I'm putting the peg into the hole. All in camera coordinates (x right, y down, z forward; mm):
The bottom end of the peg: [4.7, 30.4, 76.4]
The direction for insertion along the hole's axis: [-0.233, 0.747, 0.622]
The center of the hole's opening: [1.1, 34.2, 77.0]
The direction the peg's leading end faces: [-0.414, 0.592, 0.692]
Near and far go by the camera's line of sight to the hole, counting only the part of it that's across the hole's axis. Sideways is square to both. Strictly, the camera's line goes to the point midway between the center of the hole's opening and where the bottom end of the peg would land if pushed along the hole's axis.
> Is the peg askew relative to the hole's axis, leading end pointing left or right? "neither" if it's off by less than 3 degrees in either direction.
Left
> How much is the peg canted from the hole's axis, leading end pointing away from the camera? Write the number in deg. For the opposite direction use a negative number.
3
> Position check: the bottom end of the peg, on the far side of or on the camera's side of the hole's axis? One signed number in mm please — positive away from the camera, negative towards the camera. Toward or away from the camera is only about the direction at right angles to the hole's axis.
3
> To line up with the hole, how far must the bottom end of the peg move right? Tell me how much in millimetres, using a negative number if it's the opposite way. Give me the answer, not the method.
-2
